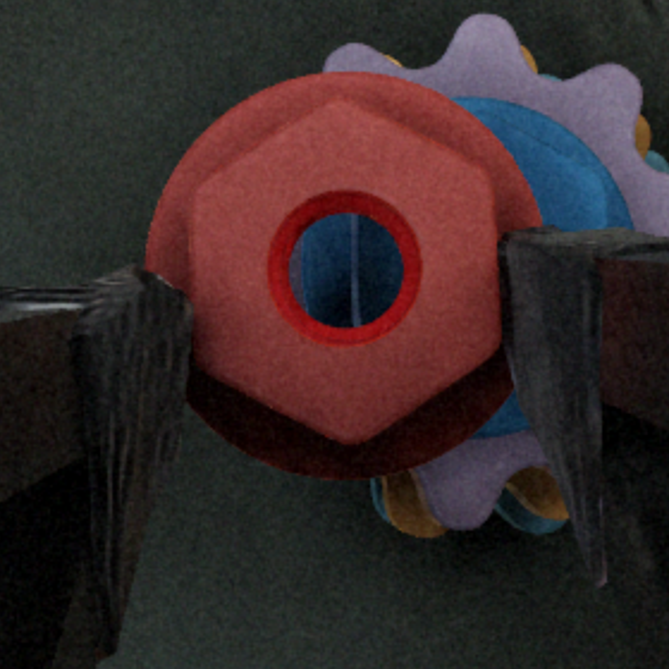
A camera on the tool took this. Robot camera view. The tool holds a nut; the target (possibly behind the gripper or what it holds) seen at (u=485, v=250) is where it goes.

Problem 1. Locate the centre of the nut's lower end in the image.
(347, 272)

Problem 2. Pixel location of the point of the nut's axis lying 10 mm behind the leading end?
(345, 269)

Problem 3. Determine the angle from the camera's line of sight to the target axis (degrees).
9°

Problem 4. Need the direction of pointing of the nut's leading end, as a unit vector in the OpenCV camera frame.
[-0.03, 0.17, 0.98]

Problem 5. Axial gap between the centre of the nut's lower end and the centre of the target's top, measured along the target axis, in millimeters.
Can't tell exactly from nearly end-on: about 0 to 18 mm. A side view would settle it.

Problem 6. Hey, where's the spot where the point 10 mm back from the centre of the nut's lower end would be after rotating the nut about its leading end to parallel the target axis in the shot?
(352, 260)

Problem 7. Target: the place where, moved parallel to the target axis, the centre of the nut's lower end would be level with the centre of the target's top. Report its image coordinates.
(341, 285)

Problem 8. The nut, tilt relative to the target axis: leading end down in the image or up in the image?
Up

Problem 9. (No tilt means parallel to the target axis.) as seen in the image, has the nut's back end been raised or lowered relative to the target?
it's been lowered.

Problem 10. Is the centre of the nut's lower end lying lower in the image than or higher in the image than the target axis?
Lower

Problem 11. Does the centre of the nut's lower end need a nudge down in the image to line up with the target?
No

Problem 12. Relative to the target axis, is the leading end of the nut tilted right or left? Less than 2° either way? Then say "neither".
Right

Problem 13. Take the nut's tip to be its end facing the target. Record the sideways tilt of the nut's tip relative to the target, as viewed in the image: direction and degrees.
Right, 3°
